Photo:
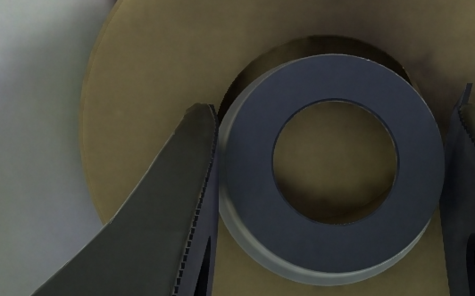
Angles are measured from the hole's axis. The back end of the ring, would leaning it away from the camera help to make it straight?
Yes
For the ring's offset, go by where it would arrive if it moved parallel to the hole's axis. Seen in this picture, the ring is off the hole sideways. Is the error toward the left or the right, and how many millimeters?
Toward the left, 0.7 mm
